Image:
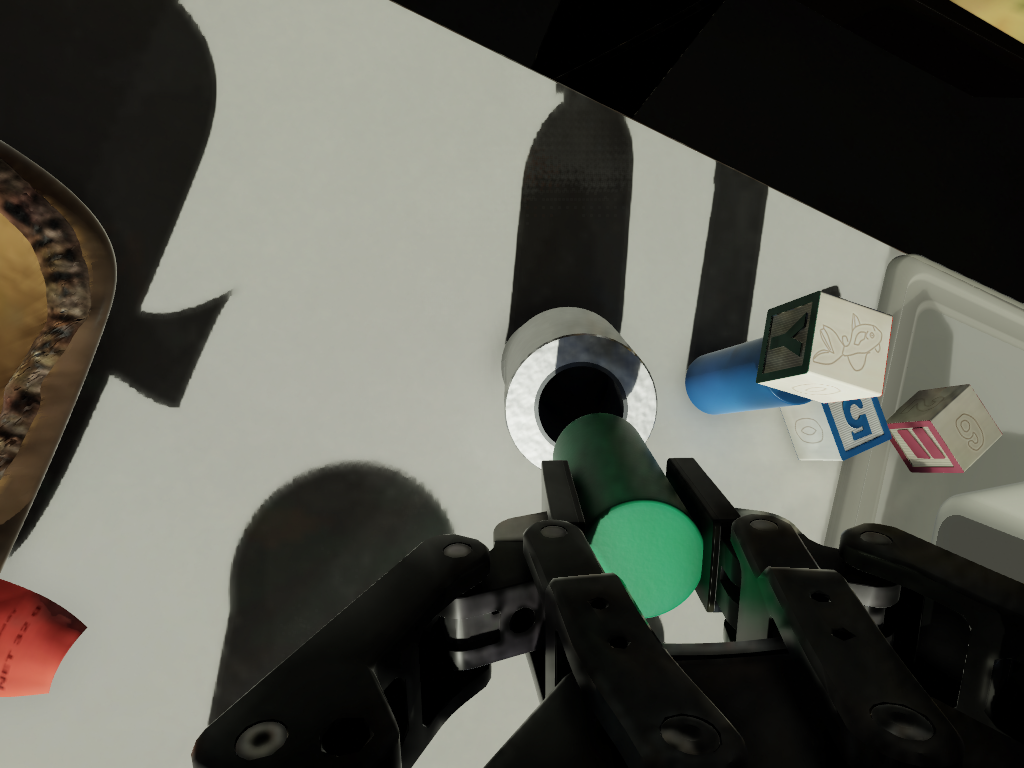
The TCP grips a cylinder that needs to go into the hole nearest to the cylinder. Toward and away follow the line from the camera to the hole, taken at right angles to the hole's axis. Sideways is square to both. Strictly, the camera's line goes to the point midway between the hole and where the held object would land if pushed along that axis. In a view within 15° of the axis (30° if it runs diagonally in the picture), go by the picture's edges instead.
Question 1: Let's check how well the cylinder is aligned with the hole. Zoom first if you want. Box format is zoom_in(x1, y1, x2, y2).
zoom_in(430, 230, 750, 550)
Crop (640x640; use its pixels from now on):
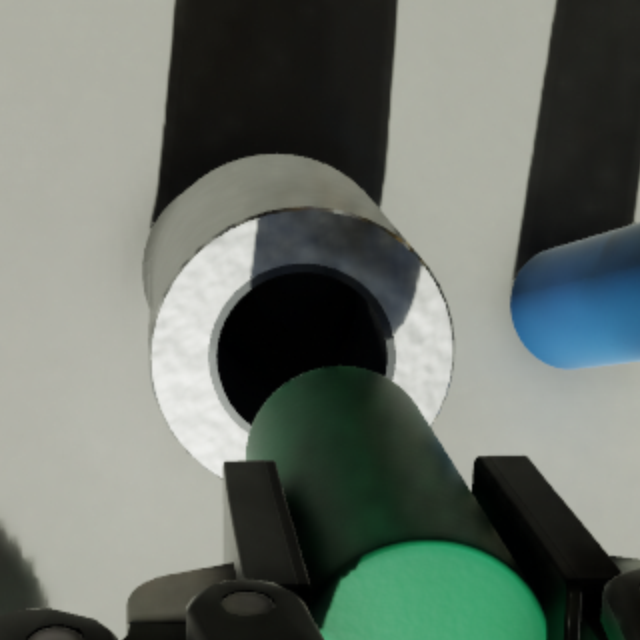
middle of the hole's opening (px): x=302, y=358
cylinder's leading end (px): x=337, y=455
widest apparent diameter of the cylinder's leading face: 186 px
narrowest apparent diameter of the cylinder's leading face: 177 px
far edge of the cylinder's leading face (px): x=367, y=537
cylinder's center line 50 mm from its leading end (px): x=401, y=609
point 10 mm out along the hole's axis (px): x=308, y=376
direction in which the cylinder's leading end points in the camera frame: [-0.02, -0.25, 0.97]
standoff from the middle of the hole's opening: 0.027 m
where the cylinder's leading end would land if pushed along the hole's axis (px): x=316, y=395
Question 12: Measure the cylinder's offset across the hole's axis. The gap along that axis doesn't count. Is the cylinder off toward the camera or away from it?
away
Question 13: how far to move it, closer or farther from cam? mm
closer, 7 mm
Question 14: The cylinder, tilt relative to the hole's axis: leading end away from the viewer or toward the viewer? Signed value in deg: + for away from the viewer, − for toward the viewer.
1
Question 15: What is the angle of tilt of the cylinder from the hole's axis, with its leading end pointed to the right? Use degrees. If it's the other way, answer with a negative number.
-1
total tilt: 1°
